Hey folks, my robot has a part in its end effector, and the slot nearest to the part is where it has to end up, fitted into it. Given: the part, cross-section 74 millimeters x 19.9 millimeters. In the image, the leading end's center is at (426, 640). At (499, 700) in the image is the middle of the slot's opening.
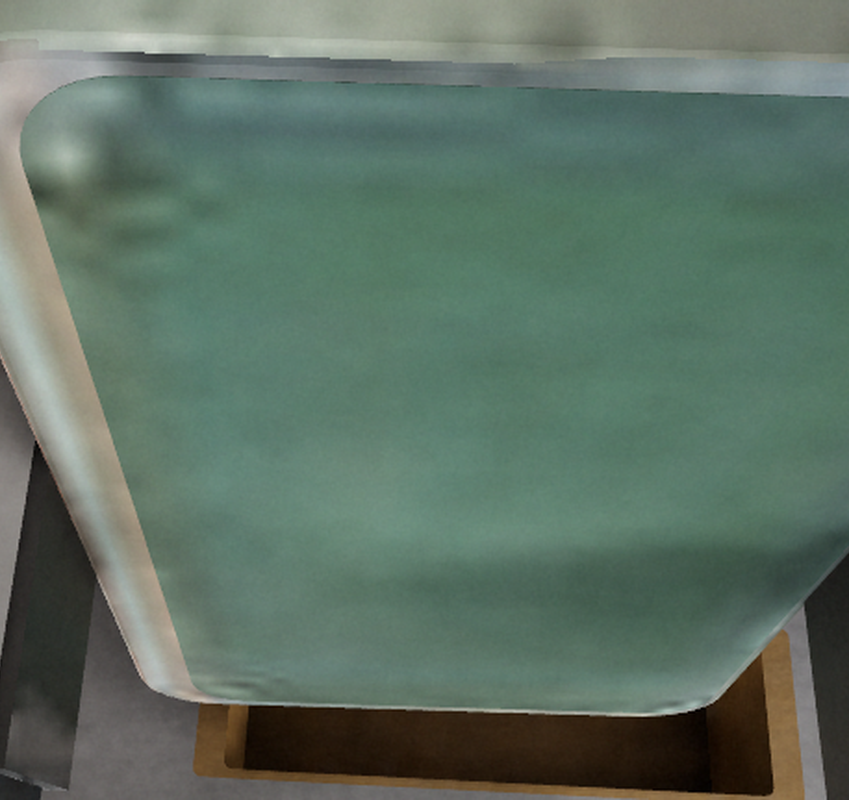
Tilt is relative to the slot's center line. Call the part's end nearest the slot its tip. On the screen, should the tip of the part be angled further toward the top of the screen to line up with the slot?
Yes
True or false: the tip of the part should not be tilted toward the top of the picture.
False
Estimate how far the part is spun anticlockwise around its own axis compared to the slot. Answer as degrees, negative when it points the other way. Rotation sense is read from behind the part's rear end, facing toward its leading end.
1
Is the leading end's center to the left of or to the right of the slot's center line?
Left
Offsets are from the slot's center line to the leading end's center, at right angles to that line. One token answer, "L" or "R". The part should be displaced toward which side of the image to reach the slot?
R
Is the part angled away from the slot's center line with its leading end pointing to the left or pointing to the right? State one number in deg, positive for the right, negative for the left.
0
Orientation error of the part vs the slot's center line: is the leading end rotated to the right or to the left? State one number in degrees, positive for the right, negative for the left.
0
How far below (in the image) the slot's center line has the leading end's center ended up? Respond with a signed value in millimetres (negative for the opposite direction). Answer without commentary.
-6.9
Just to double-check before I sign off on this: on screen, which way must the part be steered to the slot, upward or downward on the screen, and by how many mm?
Downward, 6.9 mm
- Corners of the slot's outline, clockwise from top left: (238, 609), (760, 635), (774, 796), (223, 768)
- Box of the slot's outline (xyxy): [223, 609, 774, 796]
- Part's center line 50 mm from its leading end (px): (460, 462)
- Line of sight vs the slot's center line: 11°
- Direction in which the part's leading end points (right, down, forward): [-0.03, 0.54, 0.84]
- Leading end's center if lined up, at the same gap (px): (505, 692)
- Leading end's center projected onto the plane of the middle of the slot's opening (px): (423, 651)
